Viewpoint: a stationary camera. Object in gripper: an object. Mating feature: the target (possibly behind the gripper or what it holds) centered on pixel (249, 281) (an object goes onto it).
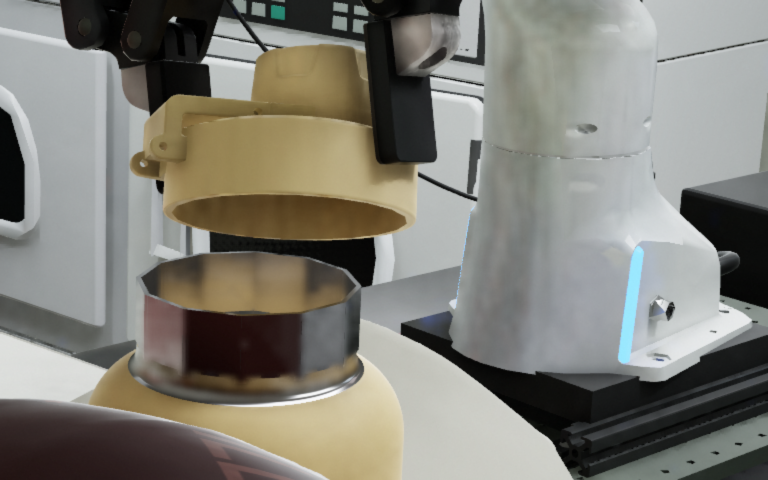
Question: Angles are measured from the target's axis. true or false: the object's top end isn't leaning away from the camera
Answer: false
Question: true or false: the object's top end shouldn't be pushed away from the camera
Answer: true
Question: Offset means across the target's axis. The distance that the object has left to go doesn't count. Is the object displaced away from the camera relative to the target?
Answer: No
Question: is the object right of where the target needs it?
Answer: yes
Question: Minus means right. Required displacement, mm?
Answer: 11 mm
